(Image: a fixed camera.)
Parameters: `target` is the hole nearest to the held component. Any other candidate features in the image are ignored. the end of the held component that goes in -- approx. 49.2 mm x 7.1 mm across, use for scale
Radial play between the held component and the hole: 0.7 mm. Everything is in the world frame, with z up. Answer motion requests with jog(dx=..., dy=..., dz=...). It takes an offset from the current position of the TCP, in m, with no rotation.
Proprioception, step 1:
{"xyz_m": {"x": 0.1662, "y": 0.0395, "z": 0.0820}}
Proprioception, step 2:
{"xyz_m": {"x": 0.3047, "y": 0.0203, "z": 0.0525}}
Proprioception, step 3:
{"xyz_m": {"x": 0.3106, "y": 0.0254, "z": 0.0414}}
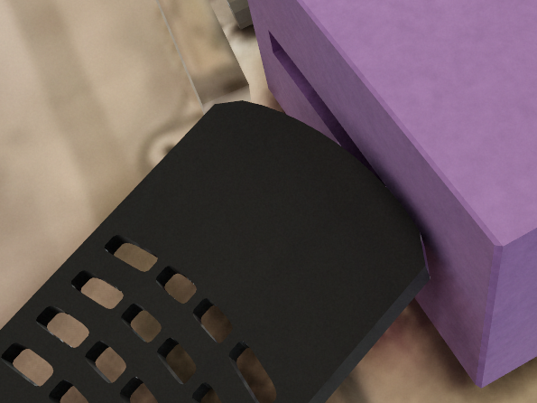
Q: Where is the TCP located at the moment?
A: {"x": 0.3106, "y": 0.0254, "z": 0.0414}
